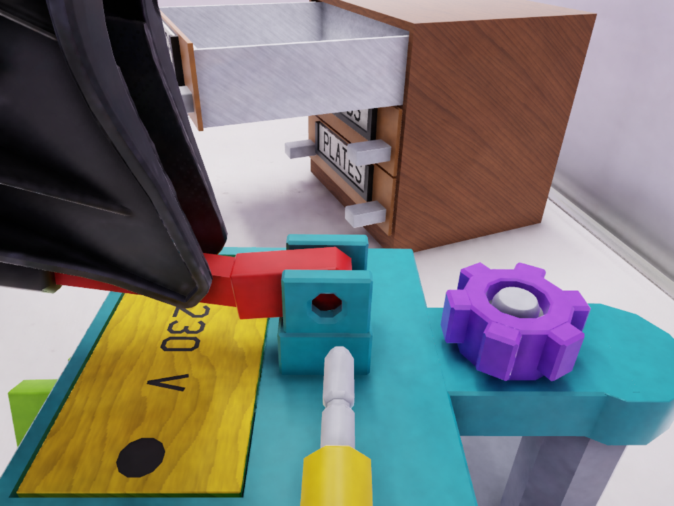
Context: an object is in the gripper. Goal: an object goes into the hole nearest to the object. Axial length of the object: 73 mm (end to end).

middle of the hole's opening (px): [327, 308]
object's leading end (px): [339, 351]
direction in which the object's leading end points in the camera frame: [0.02, -0.59, 0.80]
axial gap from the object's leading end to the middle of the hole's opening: 19.9 mm
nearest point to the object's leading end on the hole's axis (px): [325, 353]
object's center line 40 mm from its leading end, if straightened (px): [340, 482]

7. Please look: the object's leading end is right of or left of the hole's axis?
right

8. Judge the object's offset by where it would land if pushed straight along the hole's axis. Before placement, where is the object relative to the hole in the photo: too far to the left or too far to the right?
It's too far to the right.

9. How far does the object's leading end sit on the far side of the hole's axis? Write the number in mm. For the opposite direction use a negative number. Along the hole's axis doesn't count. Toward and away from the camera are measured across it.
-0.6

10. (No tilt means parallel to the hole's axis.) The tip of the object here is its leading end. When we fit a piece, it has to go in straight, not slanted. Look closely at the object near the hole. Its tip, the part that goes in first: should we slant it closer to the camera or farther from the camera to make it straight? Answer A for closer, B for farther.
B
